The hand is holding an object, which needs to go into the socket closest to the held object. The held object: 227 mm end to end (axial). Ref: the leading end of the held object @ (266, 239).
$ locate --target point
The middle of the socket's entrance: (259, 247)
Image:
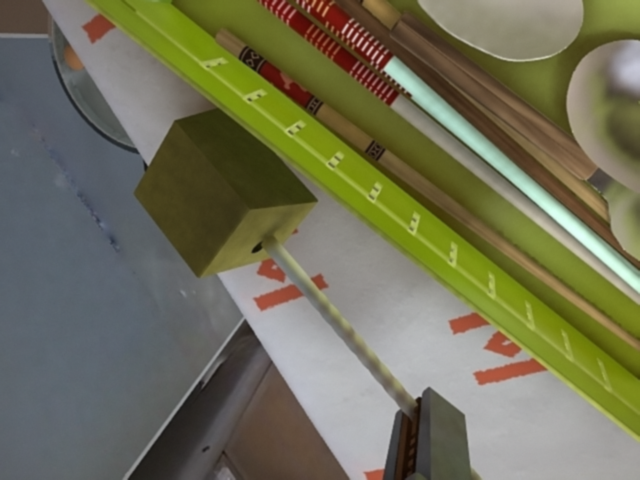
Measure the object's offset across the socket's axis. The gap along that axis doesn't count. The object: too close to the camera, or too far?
Too close
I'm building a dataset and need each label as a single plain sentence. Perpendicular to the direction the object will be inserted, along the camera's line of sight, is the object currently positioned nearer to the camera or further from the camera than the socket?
It is positioned nearer to the camera.
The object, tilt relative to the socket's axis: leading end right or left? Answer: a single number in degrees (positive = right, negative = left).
0
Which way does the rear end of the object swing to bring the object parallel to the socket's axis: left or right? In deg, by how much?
0°
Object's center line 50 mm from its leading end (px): (353, 342)
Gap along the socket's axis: 1 mm
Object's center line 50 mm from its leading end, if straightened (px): (353, 342)
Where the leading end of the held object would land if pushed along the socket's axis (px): (264, 237)
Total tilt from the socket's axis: 1°
